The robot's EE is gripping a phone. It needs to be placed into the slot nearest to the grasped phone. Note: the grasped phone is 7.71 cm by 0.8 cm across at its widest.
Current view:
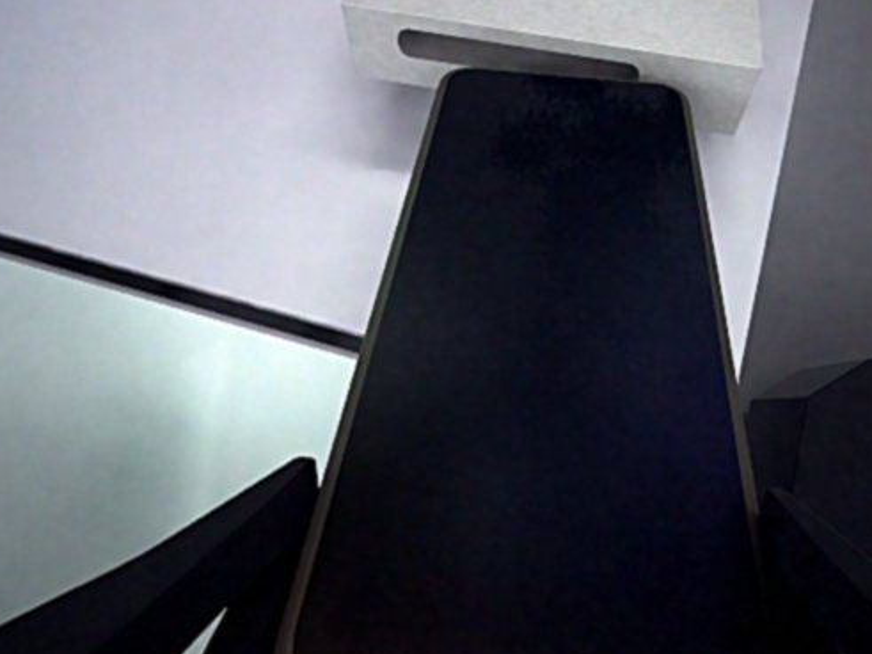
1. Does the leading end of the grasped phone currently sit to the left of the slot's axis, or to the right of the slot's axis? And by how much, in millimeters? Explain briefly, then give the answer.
Leading end at (565, 81), slot at (517, 60)
Gap along the axis ≈ 8.4 mm
Pushed straight in, it lands at (568, 65)
Its miss has a component of 50.8 px to the right
Scale that way ≈ 3.09 px/mm
Offset = 50.8 / 3.09 = 16.4 mm
=> right, 16.4 mm
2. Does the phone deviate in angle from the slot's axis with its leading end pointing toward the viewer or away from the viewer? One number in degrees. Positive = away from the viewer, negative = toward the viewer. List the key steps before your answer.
If it were straight, the phone would be seen about 38° from end-on
It's seen about 33° from end-on
Its rear end leans 38 - 33 = 5° toward the viewer, so its leading end points away from the viewer
=> 5
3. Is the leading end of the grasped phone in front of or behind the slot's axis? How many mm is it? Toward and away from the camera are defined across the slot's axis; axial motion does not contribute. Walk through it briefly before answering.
Leading end at (565, 81), slot at (517, 60)
Gap along the axis ≈ 8.4 mm
Pushed straight in, it lands at (568, 65)
Its miss has a component of 9.0 px toward the viewer
Scale that way ≈ 2.55 px/mm
Offset = 9.0 / 2.55 = 3.5 mm
=> in front, 3.5 mm
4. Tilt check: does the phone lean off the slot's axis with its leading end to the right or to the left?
left
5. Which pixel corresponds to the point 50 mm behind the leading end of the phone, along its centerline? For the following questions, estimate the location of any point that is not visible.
(558, 189)
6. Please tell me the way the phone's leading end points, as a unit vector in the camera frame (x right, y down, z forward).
[0.06, -0.74, 0.67]
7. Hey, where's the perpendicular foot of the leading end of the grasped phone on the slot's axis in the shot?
(512, 76)
